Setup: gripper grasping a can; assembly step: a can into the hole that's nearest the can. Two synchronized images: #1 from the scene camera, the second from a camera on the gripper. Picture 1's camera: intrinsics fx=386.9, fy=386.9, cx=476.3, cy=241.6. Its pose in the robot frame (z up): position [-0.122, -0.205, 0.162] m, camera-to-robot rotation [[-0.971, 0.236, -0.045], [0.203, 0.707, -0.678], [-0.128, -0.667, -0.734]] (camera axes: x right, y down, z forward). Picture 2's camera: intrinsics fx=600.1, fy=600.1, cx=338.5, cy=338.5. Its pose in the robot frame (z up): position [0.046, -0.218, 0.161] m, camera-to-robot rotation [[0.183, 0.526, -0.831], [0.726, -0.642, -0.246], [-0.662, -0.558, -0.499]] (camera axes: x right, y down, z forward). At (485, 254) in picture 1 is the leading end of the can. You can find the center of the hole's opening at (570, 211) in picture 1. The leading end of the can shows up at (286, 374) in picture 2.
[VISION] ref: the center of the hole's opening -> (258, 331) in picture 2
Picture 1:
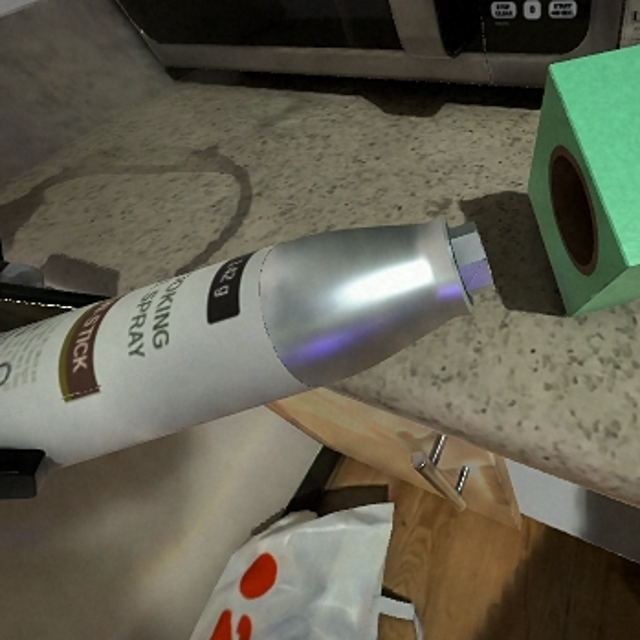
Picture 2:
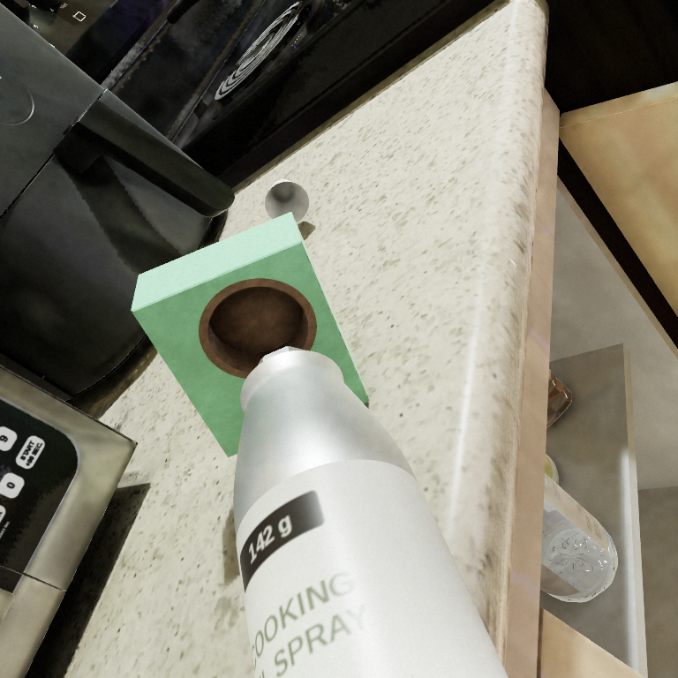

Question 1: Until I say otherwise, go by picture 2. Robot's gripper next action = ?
Swing the can's tail end 4° to the left and 5° nearer to the camera, pivoting on its leading end. Shift the can 7.8 mm to the left. Then guide it straight in.
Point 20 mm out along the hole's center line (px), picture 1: (516, 224)
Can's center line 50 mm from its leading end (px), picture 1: (350, 297)
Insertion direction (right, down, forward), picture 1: [0.97, -0.24, 0.04]
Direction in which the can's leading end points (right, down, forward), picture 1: [0.95, -0.31, -0.03]
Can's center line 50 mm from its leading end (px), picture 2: (318, 480)
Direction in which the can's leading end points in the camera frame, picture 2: [-0.25, -0.58, 0.77]
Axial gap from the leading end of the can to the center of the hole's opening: 33.5 mm
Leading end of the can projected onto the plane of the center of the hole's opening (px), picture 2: (277, 326)
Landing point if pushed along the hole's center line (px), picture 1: (576, 232)

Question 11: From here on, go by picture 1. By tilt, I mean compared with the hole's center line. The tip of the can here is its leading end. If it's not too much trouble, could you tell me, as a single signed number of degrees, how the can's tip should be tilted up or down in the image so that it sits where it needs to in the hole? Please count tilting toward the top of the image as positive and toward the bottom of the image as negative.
-4°
